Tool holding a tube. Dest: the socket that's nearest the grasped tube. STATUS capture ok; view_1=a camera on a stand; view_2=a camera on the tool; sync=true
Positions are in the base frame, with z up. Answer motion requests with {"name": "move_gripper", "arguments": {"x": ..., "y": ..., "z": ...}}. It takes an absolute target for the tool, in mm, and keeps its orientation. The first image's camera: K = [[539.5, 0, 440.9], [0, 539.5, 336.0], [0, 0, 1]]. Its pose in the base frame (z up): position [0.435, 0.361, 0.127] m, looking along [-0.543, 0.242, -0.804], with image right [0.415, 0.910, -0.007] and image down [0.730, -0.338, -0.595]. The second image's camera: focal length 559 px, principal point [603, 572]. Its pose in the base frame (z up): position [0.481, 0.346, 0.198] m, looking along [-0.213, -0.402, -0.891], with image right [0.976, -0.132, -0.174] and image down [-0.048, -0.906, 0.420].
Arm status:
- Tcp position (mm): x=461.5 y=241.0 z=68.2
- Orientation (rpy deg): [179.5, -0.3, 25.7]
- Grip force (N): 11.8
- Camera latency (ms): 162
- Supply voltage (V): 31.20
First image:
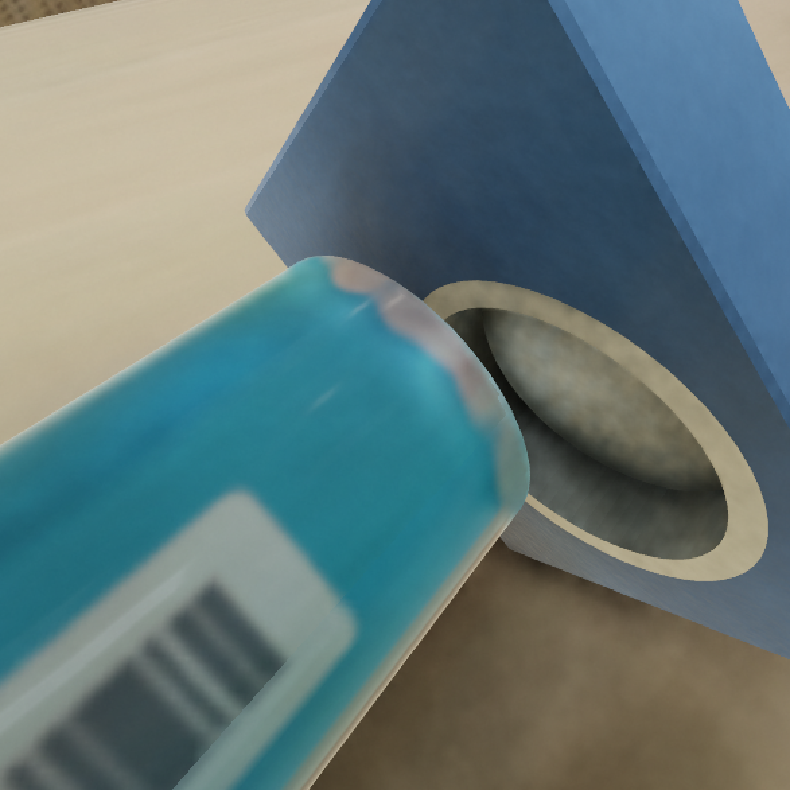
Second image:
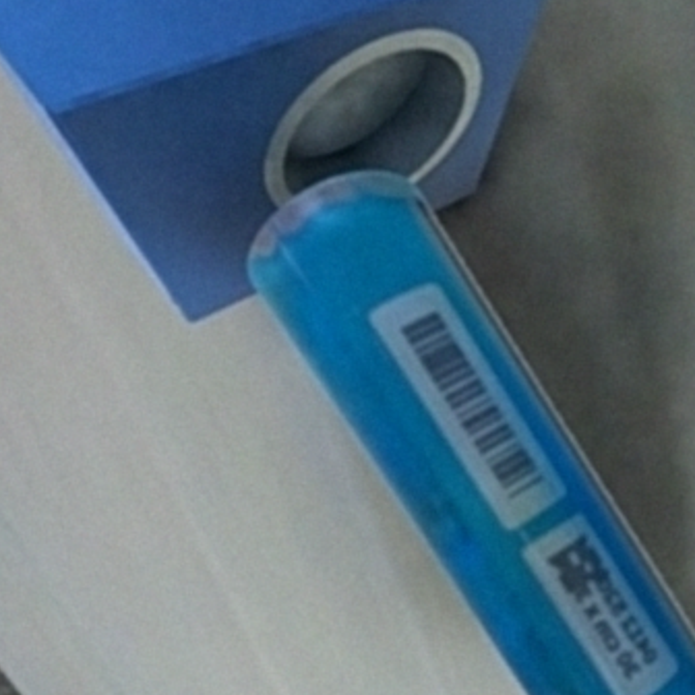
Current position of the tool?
x=461.5 y=241.0 z=68.2
